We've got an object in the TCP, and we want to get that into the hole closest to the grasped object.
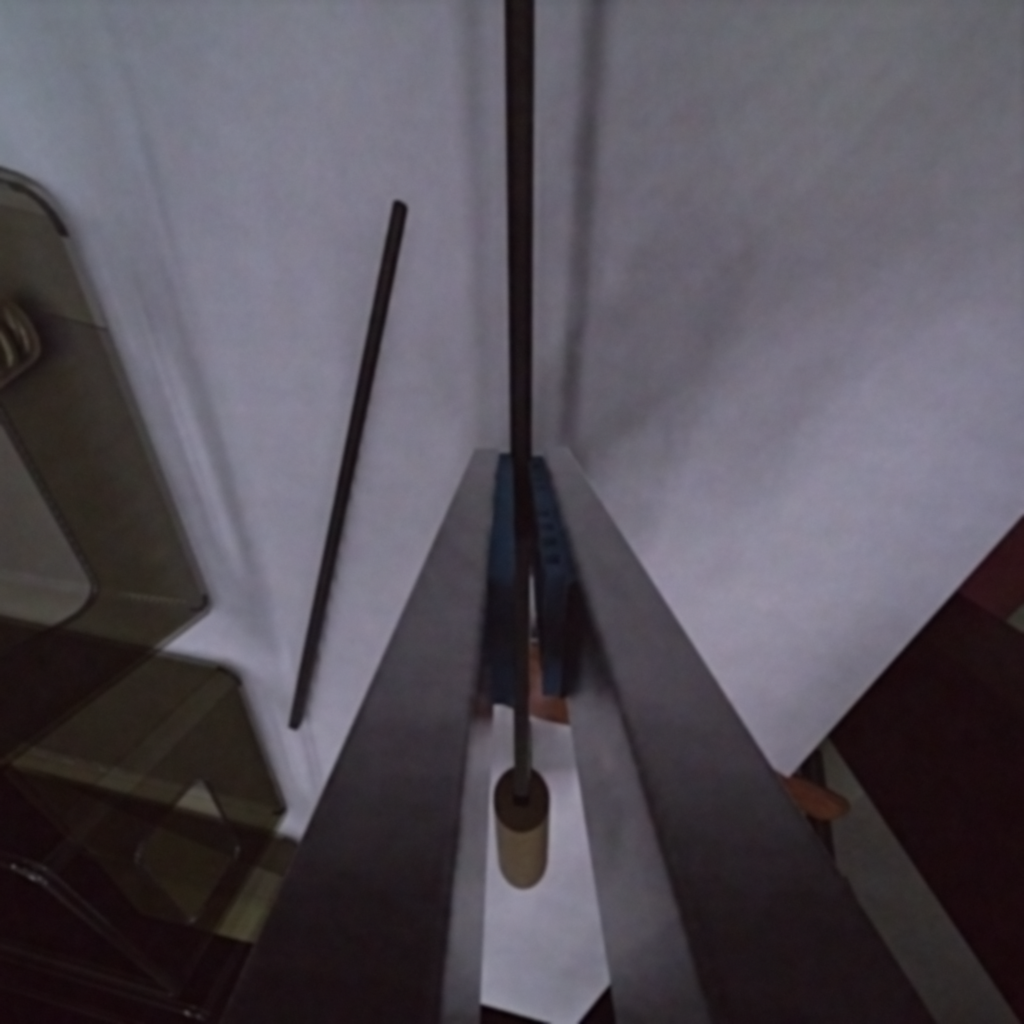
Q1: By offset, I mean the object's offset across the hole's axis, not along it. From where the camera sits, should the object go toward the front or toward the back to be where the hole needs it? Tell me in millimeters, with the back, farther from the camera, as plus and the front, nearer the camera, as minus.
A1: -2.1 mm
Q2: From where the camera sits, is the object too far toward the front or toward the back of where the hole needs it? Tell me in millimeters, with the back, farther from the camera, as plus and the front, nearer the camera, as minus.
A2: +2.1 mm
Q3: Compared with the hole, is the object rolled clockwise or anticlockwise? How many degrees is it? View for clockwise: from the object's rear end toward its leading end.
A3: clockwise, 2°
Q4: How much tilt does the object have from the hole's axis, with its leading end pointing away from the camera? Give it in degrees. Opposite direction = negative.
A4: 1
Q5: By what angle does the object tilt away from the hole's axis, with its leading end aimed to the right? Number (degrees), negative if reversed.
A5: -1
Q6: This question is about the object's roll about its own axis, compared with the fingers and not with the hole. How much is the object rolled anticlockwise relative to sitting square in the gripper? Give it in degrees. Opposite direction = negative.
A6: -9
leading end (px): (522, 787)
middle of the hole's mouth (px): (521, 796)
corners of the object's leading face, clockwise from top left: (516, 778), (529, 781), (528, 797), (514, 795)
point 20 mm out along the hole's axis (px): (520, 766)
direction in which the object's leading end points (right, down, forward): [0.01, 0.90, 0.44]
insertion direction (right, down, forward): [0.02, 0.90, 0.43]
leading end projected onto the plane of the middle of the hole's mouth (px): (522, 790)
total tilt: 1°
